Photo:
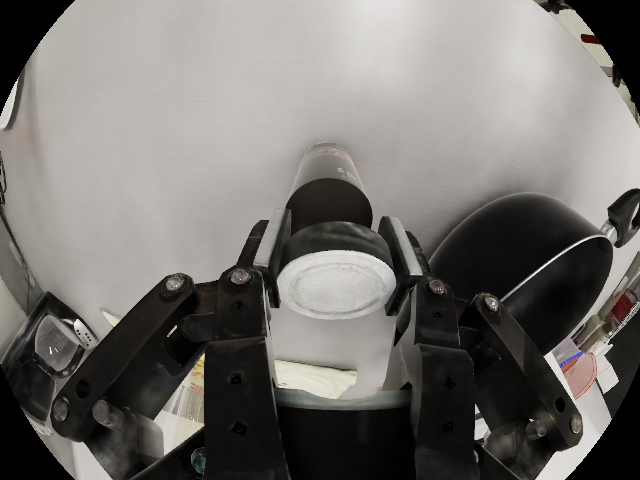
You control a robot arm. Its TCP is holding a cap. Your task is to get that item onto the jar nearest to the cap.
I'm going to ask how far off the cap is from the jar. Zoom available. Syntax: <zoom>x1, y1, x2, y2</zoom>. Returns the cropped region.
<zoom>250, 140, 500, 390</zoom>
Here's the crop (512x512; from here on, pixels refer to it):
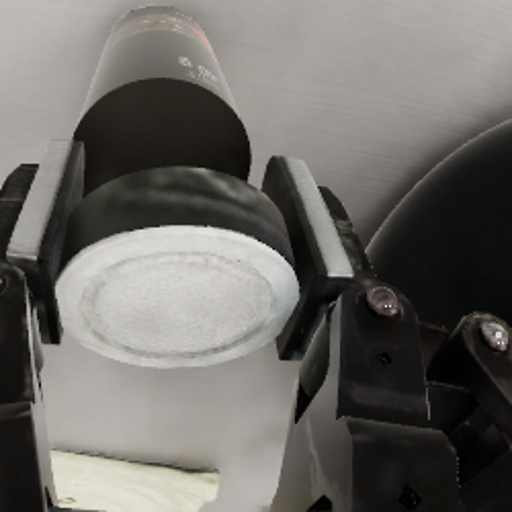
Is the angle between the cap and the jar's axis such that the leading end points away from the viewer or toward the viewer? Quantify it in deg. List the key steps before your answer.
If it were straight, the cap would be seen about 39° from end-on
It's seen about 51° from end-on
Its back end leans 51 - 39 = 12° away from the viewer, so its leading end points toward the viewer
Answer: 12° toward
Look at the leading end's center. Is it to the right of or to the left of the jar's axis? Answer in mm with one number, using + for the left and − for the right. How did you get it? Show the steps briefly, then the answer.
Leading end at (175, 253), jar at (160, 165)
Gap along the axis ≈ 26.3 mm
Pushed straight on, it lands at (170, 178)
Its miss has a component of 9.7 px to the right
Scale that way ≈ 4.51 px/mm
Offset = 9.7 / 4.51 = 2.2 mm
Answer: -2.2
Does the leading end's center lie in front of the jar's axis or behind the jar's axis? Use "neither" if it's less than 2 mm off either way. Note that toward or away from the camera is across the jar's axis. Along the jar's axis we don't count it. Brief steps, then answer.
Leading end at (175, 253), jar at (160, 165)
Gap along the axis ≈ 26.3 mm
Pushed straight on, it lands at (170, 178)
Its miss has a component of 13.9 px away from the viewer
Scale that way ≈ 3.93 px/mm
Offset = 13.9 / 3.93 = 3.5 mm
Answer: behind
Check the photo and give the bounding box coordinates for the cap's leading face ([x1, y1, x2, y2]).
[62, 166, 287, 313]
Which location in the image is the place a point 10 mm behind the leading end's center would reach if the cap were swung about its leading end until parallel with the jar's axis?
(176, 292)
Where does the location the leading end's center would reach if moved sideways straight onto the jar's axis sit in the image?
(162, 238)
